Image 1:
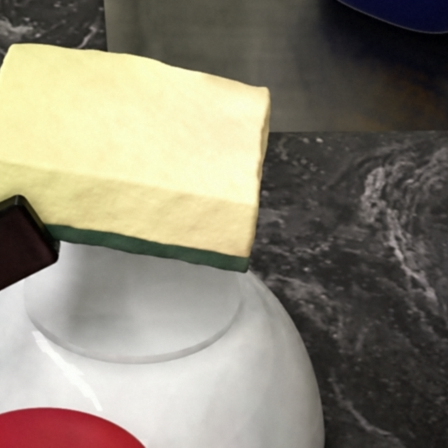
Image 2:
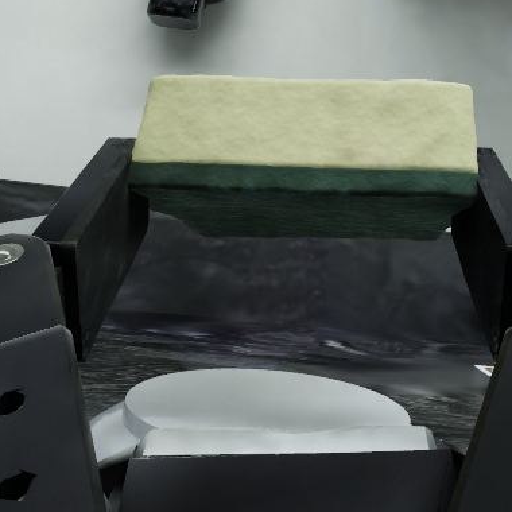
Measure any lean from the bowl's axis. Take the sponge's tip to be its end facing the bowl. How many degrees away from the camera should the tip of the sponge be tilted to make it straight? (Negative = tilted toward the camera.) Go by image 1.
4°
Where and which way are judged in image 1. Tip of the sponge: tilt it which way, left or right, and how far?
7° to the right
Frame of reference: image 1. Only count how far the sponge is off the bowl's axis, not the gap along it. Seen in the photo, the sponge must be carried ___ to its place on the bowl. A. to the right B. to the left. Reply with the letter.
A
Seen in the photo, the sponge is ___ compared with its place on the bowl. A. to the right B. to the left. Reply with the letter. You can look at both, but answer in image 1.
B
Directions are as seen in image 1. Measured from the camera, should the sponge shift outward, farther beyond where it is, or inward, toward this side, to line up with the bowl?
Outward
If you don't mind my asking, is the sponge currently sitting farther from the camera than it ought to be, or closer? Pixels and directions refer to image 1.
closer
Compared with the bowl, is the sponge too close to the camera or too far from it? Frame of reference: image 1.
Too close
